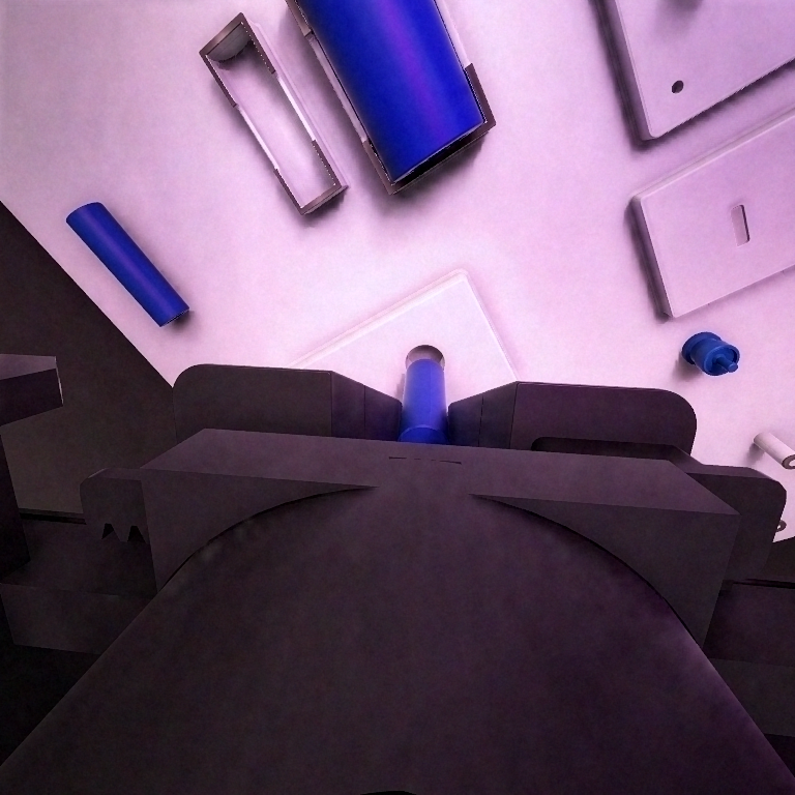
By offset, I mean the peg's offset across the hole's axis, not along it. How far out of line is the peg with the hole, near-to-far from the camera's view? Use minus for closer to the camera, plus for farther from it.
+2 mm
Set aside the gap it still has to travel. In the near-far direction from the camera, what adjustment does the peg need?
Move it nearer the camera.
